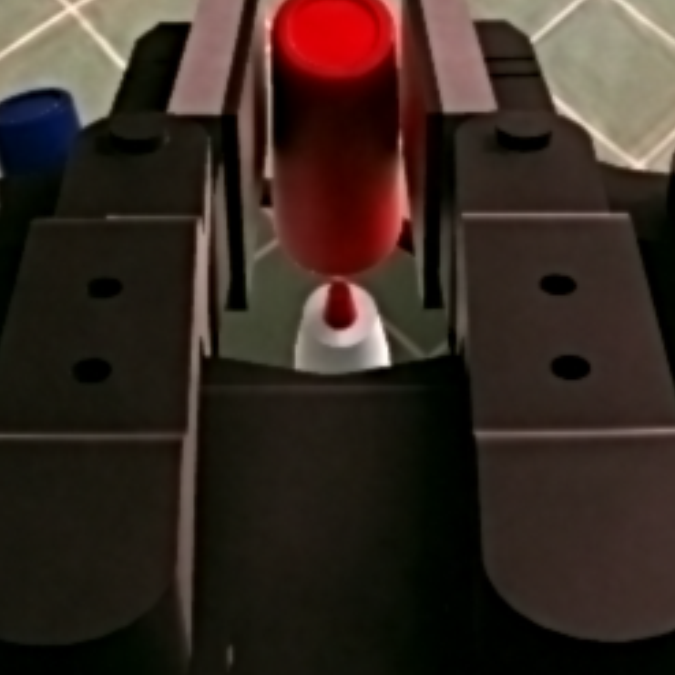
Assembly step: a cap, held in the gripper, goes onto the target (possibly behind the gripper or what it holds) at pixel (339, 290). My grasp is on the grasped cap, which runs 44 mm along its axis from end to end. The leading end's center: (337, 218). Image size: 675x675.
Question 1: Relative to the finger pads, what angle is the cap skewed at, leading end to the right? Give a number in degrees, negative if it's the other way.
0
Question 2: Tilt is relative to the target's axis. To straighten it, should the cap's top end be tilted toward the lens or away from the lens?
Away from the lens, 4 degrees.
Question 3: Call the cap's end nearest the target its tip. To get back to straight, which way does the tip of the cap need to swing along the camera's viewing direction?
Toward the camera
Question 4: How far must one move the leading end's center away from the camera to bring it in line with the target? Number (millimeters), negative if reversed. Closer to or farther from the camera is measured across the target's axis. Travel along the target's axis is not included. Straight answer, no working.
-8.2
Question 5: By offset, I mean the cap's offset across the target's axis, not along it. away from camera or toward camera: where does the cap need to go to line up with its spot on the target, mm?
toward camera, 8.2 mm
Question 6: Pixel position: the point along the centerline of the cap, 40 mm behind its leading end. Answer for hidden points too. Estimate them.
(333, 50)
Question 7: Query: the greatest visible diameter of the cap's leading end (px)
129 px
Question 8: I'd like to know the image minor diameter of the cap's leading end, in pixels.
113 px
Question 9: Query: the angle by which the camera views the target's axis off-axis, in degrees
28°
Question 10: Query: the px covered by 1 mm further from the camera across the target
6.6
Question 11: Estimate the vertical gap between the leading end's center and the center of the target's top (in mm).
5.1 mm
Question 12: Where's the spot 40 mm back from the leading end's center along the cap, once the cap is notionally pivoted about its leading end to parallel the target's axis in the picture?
(331, 29)
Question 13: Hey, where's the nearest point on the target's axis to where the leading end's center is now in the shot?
(338, 272)
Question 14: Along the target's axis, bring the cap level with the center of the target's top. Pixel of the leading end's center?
(338, 237)
